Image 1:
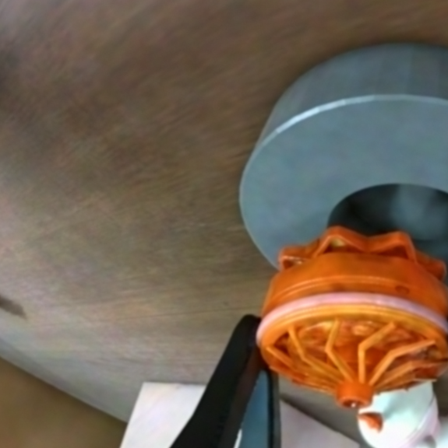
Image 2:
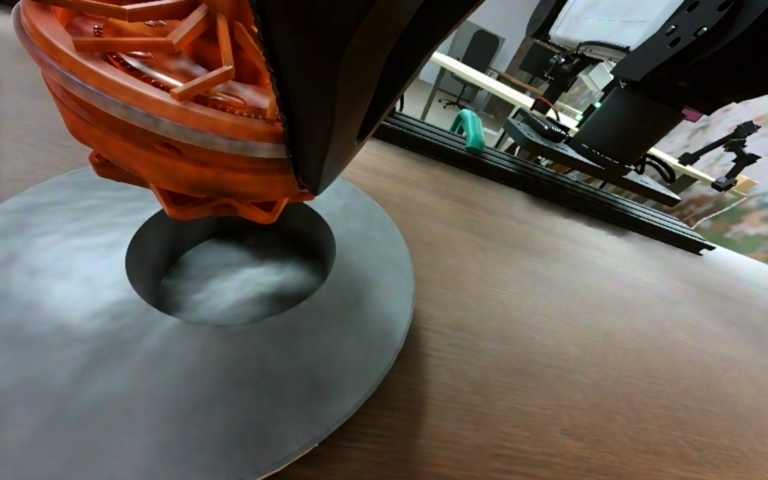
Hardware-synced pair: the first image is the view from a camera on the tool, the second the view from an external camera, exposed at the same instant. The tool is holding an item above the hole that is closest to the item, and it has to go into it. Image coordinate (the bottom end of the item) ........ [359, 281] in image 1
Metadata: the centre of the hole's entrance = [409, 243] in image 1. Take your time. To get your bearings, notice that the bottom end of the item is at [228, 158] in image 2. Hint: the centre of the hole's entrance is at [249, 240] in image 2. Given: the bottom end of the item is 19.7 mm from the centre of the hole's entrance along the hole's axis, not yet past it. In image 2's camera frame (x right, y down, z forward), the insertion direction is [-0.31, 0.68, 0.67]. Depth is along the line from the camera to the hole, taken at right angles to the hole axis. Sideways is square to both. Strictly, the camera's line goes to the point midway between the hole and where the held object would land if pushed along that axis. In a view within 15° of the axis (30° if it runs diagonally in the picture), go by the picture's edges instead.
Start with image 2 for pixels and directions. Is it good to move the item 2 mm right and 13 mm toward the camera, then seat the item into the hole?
Not yet. Tilt the item's back end 6 degrees left and 6 degrees away from the camera, pivoting on its leading end. Then make that move, and push it straight in.
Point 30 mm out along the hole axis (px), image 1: [396, 328]
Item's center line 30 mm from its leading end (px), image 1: [355, 380]
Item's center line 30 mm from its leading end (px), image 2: [230, 26]
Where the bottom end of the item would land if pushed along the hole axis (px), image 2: [236, 212]
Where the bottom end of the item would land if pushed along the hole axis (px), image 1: [371, 227]
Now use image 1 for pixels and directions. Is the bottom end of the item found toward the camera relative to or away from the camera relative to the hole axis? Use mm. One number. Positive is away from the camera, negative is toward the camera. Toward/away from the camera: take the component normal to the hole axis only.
-4
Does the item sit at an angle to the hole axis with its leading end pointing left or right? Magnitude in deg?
Left, 8 degrees
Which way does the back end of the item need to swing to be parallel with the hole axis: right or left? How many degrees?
Left, 8 degrees
